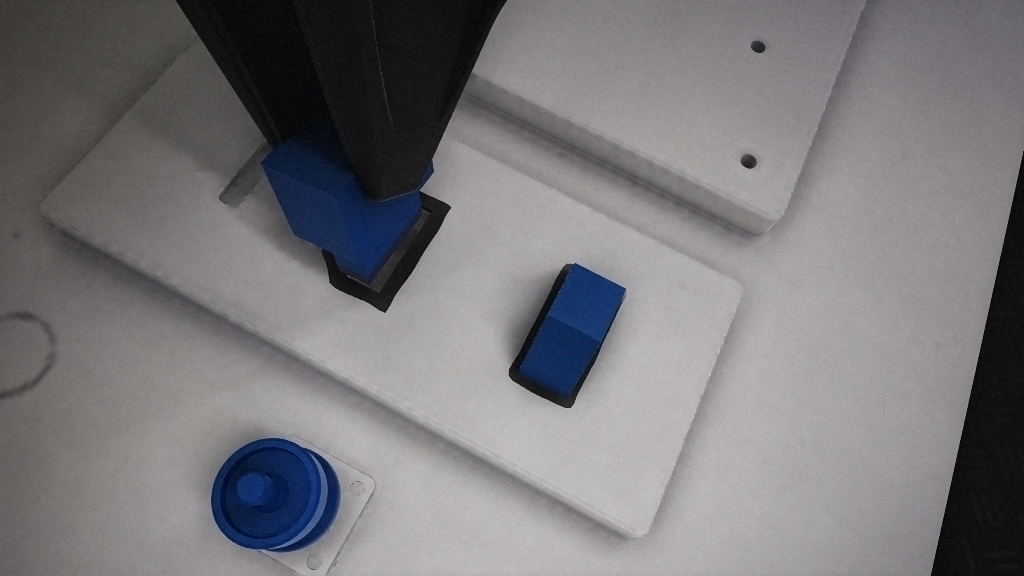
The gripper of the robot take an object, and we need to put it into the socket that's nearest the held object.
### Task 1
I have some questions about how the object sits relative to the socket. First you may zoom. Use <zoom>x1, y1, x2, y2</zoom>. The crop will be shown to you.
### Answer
<zoom>290, 160, 500, 370</zoom>
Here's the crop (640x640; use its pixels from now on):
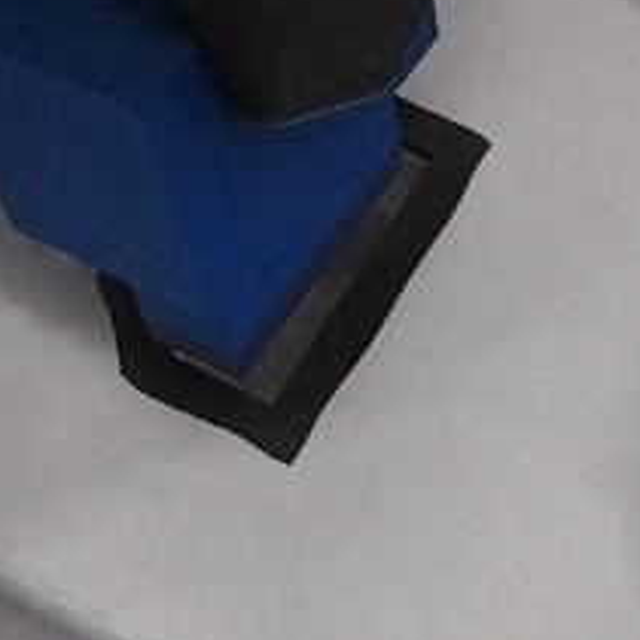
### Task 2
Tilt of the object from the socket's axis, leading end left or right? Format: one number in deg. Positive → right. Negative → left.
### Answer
2
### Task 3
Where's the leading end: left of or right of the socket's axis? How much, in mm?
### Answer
0.9 mm left
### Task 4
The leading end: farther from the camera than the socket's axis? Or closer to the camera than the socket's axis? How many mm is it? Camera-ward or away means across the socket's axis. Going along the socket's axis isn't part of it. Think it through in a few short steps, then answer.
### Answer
Leading end at [265, 241], socket at [280, 239]
Gap along the axis ≈ 4.3 mm
Pushed straight in, it lands at [272, 273]
Its miss has a component of 32.3 px closer to the camera
Scale that way ≈ 15.55 px/mm
Offset = 32.3 / 15.55 = 2.1 mm
Final answer: 2.1 mm closer
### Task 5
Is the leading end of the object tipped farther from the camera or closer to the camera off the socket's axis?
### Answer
Closer
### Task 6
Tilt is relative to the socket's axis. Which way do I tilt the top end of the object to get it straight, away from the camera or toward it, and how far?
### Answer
Toward the camera, 11 degrees
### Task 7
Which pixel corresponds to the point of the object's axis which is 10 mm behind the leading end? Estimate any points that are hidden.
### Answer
[234, 130]
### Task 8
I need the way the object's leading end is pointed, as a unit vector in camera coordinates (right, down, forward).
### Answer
[-0.02, 0.51, 0.86]
